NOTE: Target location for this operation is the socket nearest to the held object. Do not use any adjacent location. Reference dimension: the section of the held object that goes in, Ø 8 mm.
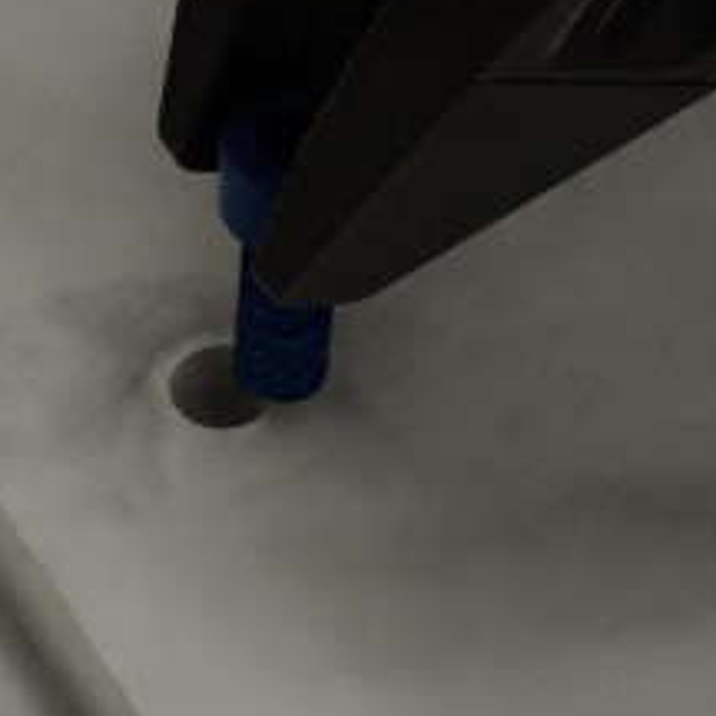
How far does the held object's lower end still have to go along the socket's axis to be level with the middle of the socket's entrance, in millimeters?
1.4 mm
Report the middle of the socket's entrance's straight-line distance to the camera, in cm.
37.7 cm
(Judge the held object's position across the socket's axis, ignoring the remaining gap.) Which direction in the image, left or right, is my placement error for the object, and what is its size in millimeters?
Right, 4.8 mm
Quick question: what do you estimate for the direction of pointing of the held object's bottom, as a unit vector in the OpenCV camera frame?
[0.01, 0.63, 0.77]
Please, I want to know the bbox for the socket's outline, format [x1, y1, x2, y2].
[170, 345, 274, 426]
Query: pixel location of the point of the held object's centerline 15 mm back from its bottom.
[290, 248]
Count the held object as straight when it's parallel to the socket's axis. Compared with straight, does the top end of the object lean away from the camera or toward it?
away
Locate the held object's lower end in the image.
[279, 370]
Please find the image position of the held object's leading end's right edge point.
[327, 372]
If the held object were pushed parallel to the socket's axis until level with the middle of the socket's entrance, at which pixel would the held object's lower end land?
[279, 381]
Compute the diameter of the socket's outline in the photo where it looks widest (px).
104
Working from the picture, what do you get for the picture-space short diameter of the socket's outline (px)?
81
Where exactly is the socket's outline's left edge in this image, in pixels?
[169, 386]
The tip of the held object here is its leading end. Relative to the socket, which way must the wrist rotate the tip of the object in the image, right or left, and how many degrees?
Right, 3 degrees
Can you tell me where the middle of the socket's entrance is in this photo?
[222, 386]
